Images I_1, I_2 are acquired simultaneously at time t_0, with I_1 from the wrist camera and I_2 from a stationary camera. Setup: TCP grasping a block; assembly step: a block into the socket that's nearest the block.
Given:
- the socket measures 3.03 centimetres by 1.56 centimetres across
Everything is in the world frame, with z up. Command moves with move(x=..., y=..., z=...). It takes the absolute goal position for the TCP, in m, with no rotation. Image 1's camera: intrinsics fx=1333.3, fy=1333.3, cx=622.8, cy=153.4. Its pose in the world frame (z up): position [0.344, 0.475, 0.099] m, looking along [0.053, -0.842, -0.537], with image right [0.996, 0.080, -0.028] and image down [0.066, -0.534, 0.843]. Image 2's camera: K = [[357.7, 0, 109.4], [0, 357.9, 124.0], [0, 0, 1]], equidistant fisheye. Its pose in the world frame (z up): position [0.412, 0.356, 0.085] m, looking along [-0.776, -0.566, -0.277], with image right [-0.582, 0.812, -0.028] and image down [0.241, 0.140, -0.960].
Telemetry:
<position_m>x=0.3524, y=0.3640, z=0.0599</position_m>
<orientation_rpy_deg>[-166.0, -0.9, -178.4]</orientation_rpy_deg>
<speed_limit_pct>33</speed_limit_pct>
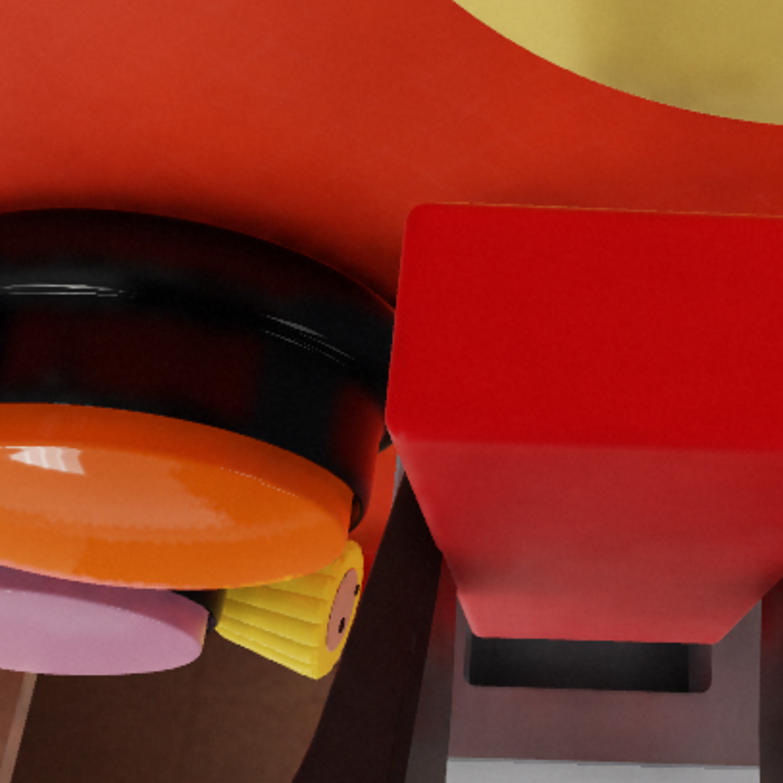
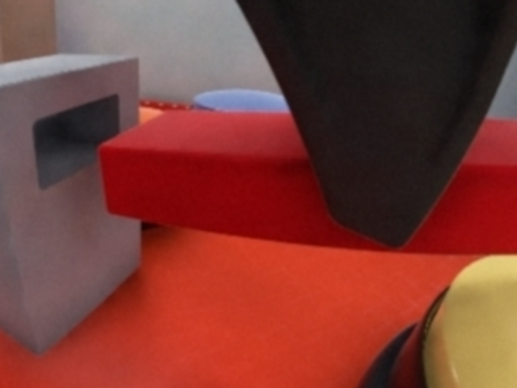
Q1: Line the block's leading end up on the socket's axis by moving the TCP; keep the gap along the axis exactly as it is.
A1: move(x=0.3523, y=0.3640, z=0.0615)
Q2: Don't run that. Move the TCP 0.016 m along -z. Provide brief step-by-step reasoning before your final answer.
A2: Now at x=0.3524, y=0.3640, z=0.0599
Move by x=0.0000, y=0.0000, z=-0.0160
x: 0.3524 + 0.0000 = 0.3524
y: 0.3640 + 0.0000 = 0.3640
z: 0.0599 - 0.0160 = 0.0439
Answer: move(x=0.3524, y=0.3640, z=0.0439)
